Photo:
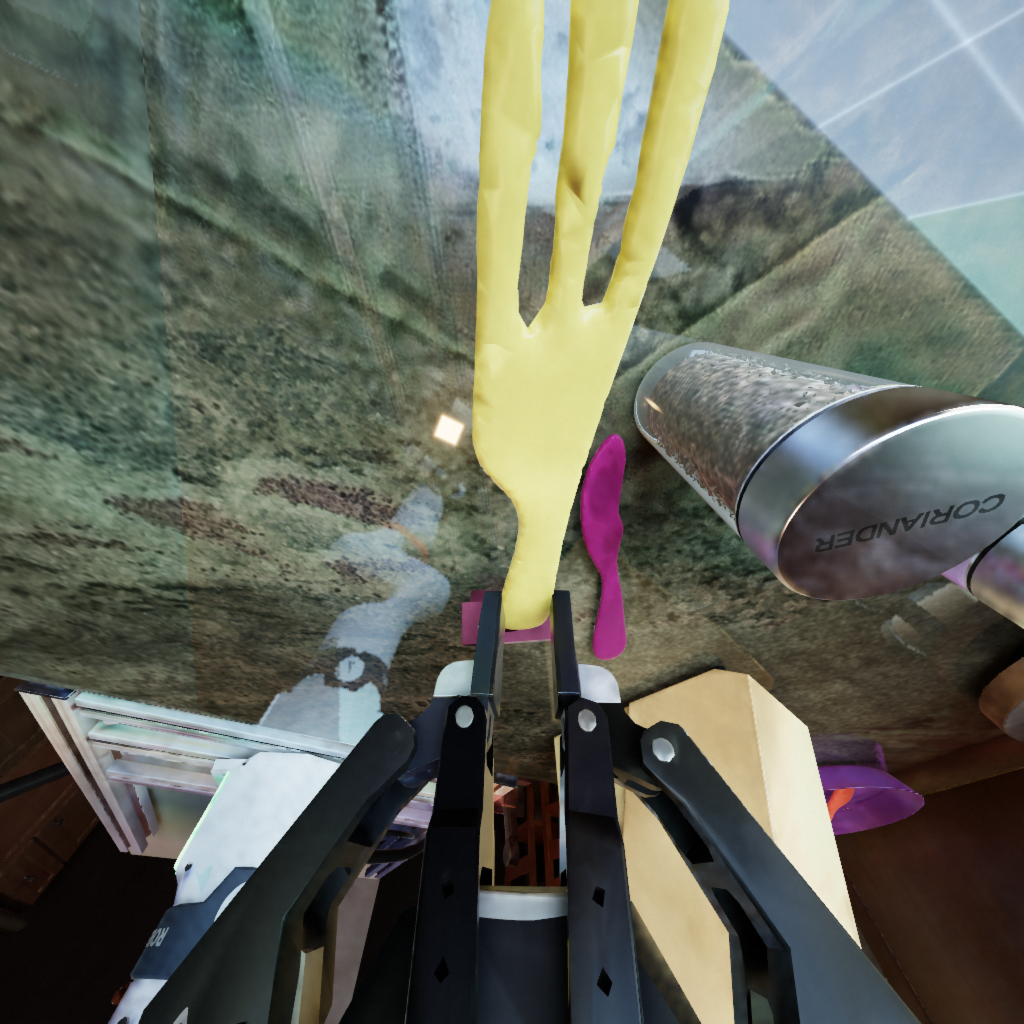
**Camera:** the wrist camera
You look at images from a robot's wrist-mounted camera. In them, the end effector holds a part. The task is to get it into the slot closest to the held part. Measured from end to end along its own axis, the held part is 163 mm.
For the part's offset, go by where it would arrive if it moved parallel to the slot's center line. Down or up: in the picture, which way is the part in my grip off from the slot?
down
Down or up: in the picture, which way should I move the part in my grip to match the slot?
up
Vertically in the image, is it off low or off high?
Low
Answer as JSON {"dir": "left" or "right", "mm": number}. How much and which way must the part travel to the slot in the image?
{"dir": "left", "mm": 9}
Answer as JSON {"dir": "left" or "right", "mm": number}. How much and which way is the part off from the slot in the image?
{"dir": "right", "mm": 9}
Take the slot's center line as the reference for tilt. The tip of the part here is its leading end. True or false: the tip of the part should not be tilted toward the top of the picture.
False
